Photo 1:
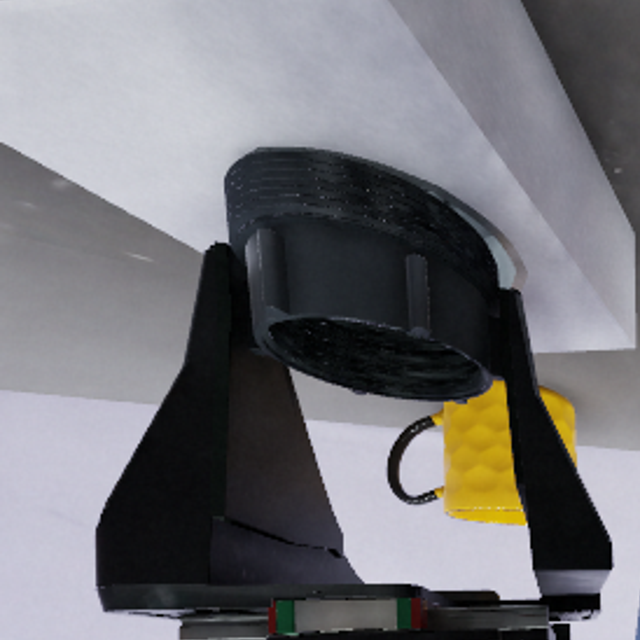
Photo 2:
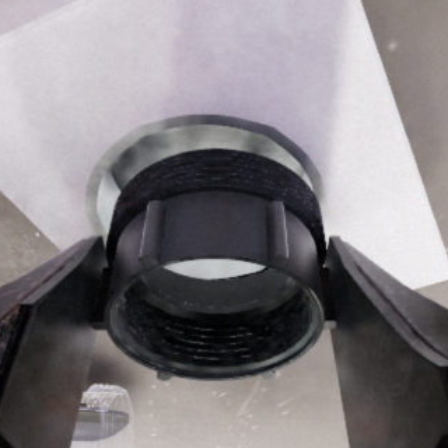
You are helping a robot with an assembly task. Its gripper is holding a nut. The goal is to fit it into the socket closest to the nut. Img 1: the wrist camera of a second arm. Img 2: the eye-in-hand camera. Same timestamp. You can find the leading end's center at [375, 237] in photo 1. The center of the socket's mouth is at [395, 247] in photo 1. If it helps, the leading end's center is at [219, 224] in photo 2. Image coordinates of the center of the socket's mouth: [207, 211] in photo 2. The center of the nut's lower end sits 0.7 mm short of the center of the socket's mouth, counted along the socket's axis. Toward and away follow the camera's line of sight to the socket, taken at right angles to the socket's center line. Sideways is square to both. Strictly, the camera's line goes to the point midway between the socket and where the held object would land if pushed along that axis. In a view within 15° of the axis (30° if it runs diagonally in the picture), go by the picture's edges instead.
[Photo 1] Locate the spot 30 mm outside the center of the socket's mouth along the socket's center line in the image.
[401, 364]
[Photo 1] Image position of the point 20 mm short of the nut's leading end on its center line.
[381, 317]
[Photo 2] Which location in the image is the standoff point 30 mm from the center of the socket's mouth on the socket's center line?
[204, 303]
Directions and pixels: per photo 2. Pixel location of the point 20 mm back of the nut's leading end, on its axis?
[217, 283]
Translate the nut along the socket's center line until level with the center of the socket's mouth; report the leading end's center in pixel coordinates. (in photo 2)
[219, 222]
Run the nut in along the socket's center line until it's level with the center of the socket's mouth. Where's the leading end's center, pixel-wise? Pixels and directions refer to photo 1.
[375, 234]
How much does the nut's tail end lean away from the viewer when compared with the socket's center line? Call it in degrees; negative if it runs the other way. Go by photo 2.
1
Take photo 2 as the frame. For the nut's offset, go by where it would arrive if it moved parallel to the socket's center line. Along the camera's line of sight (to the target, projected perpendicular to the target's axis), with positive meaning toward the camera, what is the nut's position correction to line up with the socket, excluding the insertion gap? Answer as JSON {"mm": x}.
{"mm": 4.3}
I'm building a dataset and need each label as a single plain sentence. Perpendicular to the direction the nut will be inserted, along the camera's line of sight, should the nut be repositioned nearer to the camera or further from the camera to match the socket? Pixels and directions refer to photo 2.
It should be repositioned nearer to the camera.
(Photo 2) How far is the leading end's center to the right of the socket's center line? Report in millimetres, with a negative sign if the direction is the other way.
3.4
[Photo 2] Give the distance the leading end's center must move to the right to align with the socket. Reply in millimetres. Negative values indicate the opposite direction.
-3.4
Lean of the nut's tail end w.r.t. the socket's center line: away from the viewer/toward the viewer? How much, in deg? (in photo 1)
1° toward
